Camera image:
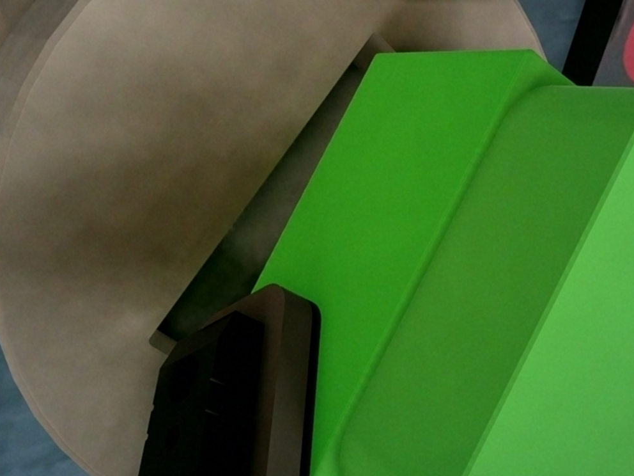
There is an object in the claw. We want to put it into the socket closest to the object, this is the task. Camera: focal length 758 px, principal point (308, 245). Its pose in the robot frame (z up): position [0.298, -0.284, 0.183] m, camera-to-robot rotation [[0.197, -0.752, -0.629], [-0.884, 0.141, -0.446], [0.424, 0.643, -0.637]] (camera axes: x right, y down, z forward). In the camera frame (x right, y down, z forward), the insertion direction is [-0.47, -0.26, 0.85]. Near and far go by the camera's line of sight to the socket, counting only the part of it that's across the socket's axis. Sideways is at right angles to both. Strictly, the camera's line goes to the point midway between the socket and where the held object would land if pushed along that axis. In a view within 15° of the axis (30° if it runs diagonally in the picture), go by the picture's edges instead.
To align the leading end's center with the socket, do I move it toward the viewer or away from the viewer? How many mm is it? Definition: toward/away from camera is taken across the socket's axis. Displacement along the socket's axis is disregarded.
Toward, 1 mm
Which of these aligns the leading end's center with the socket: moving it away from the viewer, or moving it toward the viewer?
Toward
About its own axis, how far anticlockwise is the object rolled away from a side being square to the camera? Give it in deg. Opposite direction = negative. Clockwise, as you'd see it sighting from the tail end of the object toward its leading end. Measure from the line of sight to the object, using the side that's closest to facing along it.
-7
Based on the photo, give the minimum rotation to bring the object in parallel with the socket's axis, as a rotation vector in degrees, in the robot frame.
[-1, -3, 1]
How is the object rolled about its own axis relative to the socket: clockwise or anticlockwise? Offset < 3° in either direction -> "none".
Anticlockwise
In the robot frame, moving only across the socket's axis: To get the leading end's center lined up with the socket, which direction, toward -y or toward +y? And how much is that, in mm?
0 mm
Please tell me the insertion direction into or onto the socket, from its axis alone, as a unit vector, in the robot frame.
[-0.43, 0.00, -0.90]
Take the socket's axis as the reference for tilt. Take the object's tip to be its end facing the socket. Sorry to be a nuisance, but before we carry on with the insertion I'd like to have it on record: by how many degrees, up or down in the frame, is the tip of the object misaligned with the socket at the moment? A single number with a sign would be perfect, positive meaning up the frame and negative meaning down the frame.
-3°
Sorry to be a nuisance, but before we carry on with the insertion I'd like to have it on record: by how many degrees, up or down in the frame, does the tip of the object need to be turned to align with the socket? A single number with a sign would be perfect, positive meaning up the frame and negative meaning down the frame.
+3°
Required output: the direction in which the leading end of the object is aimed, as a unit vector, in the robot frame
[-0.48, 0.02, -0.88]
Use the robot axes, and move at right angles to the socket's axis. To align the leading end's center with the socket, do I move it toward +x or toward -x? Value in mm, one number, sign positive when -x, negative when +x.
-1
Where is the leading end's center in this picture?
(356, 255)
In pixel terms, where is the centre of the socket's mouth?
(331, 238)
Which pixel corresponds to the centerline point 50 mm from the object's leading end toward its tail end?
(582, 345)
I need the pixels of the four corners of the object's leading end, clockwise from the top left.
(375, 49), (491, 141), (338, 442), (198, 388)
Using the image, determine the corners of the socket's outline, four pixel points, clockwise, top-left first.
(376, 27), (487, 150), (290, 429), (145, 343)
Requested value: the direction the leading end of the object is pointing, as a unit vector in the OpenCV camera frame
[-0.49, -0.20, 0.85]
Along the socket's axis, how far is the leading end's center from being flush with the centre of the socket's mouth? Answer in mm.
9 mm
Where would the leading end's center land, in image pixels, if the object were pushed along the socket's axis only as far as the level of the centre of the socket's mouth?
(332, 243)
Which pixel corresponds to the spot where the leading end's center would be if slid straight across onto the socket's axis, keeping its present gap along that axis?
(355, 250)
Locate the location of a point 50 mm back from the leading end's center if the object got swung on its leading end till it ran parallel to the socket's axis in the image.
(574, 367)
